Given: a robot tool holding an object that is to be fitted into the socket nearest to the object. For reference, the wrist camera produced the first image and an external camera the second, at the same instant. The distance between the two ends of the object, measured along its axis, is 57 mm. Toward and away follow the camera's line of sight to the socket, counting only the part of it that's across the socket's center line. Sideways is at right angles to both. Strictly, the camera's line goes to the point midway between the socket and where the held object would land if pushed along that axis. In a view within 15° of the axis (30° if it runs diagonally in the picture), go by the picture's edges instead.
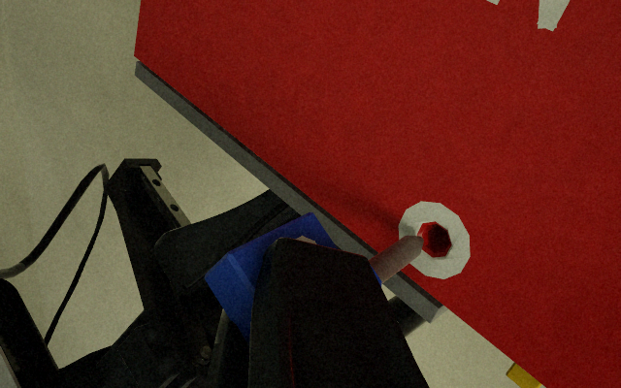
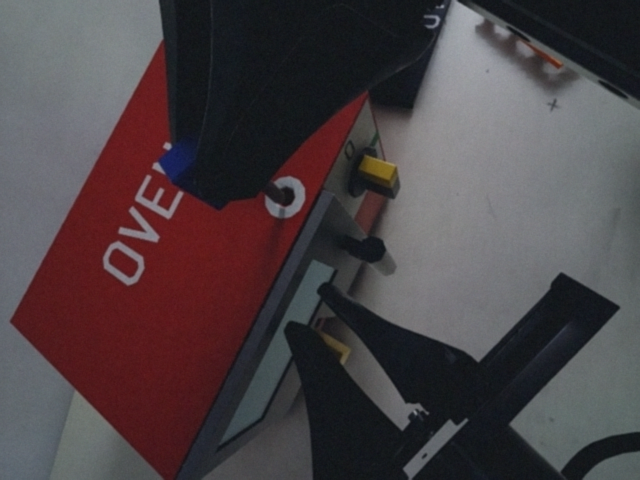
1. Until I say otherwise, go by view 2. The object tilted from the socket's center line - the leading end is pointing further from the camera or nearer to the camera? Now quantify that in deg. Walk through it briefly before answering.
If it were straight, the object would be seen about 31° from end-on
It's seen about 31° from end-on
Its tail end leans 31 - 31 = 0°
So: 0°
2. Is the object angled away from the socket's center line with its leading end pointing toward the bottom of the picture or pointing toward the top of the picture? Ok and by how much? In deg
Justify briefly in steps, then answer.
Leading end at (282, 201)
10 mm back along its center line: (274, 193)
If it were straight, that would be at (273, 194)
The difference has a component of 1.4 px toward the top of the picture
At about 2.34 px/mm, that's 1.4 / 2.34 = 0.6 mm
Its tail end leans asin(0.6 / 10) = 3° that way, so its leading end points toward the bottom of the picture
So: 3° down
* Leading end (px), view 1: (420, 239)
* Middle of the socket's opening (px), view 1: (432, 240)
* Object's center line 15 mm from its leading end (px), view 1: (389, 261)
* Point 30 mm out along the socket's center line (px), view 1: (361, 282)
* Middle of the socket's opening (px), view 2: (284, 197)
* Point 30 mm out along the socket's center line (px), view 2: (252, 171)
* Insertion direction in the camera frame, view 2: [0.30, 0.20, 0.93]
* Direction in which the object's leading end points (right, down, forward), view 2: [0.27, 0.24, 0.93]
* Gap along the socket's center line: 1.6 mm
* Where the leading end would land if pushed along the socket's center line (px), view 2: (284, 202)
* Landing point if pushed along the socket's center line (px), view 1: (423, 237)
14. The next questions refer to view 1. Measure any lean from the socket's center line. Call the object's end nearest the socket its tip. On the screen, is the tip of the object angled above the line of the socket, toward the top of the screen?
Yes
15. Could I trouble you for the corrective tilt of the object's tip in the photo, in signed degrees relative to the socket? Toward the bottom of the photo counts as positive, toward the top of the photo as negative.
+3°
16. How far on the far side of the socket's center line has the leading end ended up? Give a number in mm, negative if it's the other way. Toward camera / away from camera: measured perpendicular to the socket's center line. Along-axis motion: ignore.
2.0
